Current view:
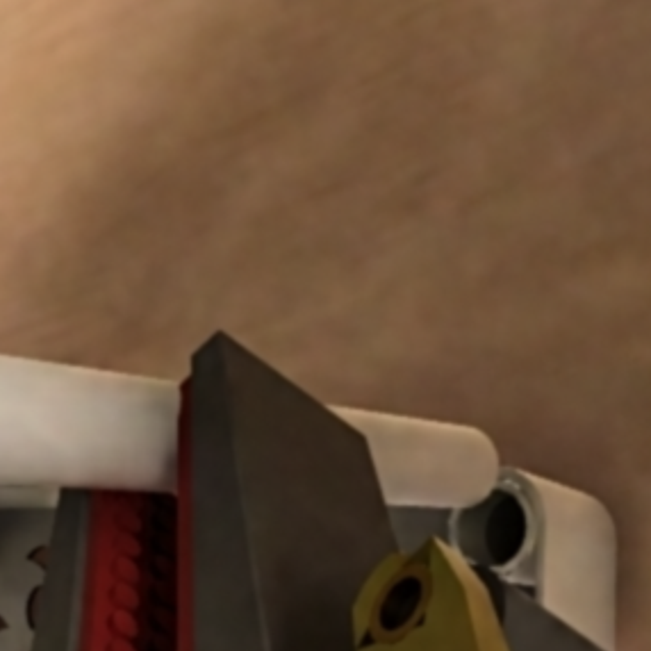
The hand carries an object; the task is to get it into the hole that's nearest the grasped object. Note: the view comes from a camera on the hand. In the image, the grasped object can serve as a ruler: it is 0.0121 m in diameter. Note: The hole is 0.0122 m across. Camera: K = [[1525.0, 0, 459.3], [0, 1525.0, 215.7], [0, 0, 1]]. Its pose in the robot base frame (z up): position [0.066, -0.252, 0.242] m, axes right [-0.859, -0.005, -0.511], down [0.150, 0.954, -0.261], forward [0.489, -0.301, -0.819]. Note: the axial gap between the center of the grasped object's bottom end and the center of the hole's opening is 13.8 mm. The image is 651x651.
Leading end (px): (463, 467)
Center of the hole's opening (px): (490, 527)
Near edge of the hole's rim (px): (524, 535)
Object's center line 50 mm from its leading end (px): (280, 448)
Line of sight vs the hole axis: 30 degrees
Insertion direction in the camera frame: [0.51, 0.26, 0.82]
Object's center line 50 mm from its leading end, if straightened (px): (260, 416)
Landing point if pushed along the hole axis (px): (507, 477)

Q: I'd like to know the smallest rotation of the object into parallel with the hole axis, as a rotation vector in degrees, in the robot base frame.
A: [5, 4, 0]

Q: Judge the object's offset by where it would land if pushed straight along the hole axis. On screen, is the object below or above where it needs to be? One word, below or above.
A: above

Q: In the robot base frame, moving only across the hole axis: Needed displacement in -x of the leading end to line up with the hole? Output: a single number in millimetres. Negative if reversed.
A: -3.1

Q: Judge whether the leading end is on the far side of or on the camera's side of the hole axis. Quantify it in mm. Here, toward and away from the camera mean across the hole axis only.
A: Camera's side, 1.2 mm

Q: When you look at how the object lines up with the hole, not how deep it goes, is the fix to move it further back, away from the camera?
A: Yes

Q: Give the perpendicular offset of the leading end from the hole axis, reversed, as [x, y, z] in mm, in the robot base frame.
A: [3.1, 7.6, 0.0]

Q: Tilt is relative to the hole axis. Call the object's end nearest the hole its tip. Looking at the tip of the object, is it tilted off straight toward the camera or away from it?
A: Away

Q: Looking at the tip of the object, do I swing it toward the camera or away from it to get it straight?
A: Toward

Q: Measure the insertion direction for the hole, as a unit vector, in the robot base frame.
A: [0.00, 0.00, -1.00]

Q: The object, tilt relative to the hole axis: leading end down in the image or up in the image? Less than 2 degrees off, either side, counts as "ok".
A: Up

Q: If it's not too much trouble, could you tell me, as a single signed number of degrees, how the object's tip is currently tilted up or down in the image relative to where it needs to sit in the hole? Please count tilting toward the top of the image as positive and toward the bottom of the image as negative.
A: +4°

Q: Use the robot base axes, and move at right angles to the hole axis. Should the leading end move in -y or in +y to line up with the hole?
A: +y
